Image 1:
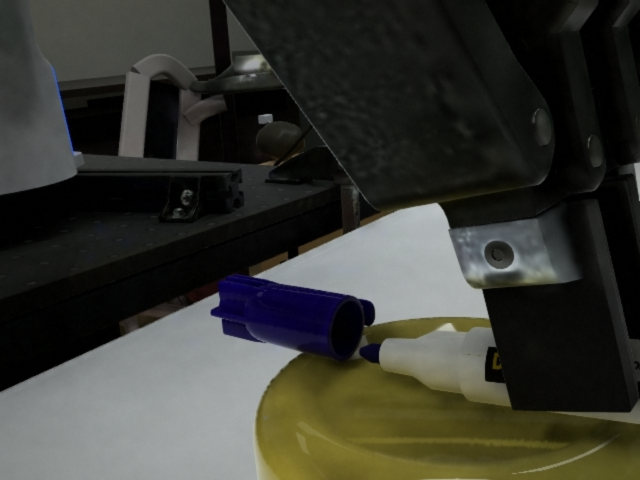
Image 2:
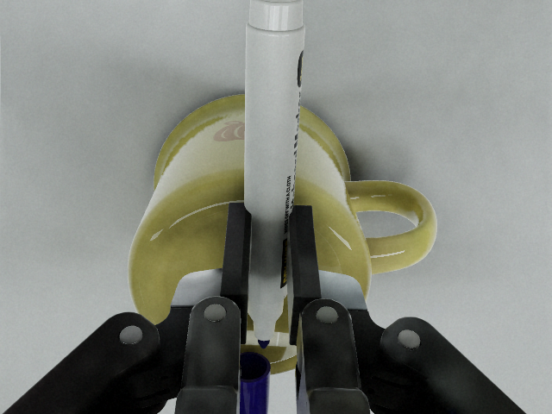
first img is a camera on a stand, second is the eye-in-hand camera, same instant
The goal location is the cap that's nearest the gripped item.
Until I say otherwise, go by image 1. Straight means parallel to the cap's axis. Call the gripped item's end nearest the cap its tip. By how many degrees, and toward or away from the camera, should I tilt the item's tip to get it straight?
3 degrees, toward the camera.

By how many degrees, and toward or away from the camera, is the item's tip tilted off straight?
3 degrees, away from the camera.

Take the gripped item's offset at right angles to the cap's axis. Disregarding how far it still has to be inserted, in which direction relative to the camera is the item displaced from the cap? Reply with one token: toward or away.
toward

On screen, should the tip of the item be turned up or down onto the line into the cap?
up

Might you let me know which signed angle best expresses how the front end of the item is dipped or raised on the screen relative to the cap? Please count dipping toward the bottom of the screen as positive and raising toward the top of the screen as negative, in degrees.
+6°

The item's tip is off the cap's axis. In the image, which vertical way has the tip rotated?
Down

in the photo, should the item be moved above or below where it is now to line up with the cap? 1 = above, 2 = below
1

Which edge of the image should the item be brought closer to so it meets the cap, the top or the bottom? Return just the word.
top
